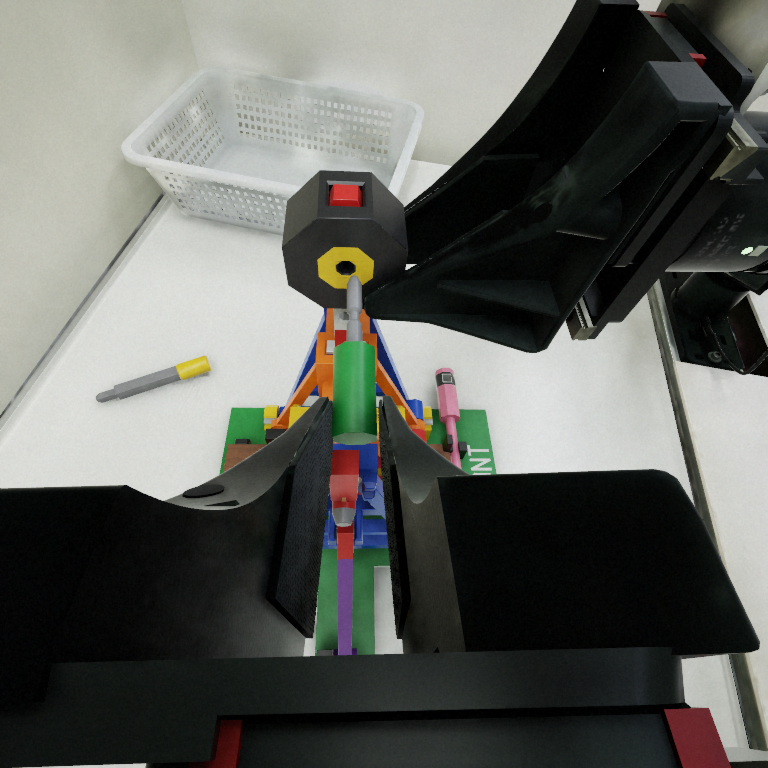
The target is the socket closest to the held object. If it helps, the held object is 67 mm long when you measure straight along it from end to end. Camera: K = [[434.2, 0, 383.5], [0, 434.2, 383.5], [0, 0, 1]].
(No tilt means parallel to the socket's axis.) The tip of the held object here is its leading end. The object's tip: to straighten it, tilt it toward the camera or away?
Away, by 8°.
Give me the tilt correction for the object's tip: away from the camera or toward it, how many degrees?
Away from the camera, 8°
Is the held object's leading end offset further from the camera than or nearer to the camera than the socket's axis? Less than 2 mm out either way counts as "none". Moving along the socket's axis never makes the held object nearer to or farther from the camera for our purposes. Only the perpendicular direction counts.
none
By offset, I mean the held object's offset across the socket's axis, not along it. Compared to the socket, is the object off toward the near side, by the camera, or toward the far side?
Toward the far side, 1.5 mm.
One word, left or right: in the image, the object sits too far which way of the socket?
right
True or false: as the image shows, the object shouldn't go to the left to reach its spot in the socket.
False
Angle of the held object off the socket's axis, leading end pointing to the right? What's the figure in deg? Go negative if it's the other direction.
1
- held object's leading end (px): (354, 276)
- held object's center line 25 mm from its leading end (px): (354, 331)
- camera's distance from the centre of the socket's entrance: 18.0 cm
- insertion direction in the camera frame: [-0.05, -0.85, 0.52]
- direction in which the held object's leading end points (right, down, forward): [-0.03, -0.92, 0.40]
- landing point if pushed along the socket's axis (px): (354, 271)
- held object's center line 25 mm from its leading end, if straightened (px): (355, 326)
